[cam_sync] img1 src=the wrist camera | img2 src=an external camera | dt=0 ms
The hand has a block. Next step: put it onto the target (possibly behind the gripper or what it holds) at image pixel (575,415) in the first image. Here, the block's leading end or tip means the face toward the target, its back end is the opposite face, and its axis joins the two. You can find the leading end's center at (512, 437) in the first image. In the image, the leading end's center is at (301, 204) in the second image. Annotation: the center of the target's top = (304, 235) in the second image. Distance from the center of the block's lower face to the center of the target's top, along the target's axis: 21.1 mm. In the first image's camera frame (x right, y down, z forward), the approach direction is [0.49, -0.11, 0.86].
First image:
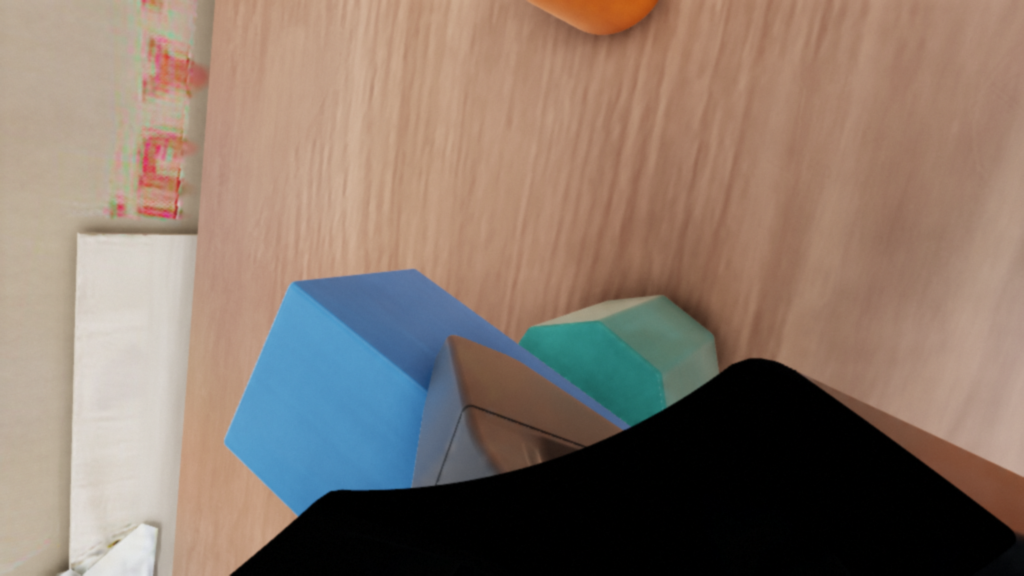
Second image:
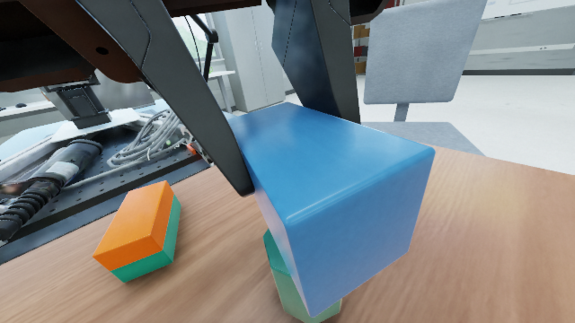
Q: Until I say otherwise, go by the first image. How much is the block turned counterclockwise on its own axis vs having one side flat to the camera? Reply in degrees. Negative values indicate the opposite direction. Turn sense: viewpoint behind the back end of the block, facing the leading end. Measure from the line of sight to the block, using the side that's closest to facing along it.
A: 24

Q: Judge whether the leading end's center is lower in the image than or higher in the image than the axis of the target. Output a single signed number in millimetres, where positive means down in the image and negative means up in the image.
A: -2.0

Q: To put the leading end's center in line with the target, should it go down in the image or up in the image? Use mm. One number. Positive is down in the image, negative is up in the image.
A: 2.0

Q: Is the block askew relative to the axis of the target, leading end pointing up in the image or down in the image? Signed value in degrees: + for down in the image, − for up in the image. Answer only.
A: 2

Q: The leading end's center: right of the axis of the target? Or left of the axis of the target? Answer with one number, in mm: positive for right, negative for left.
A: -1.7

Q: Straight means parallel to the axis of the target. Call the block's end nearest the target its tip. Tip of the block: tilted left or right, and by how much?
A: Left by 3°

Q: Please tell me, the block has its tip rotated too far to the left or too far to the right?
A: Too far to the left.
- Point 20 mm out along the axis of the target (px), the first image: (525, 449)
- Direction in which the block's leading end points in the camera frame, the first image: [0.44, -0.09, 0.89]
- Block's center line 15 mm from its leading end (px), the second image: (295, 170)
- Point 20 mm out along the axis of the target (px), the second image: (300, 201)
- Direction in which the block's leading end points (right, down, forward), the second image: [0.18, 0.84, 0.51]
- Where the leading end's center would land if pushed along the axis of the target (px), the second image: (305, 240)
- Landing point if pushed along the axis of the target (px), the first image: (567, 403)

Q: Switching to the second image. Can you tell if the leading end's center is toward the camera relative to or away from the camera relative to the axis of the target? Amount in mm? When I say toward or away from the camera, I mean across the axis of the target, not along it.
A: Toward, 2.7 mm
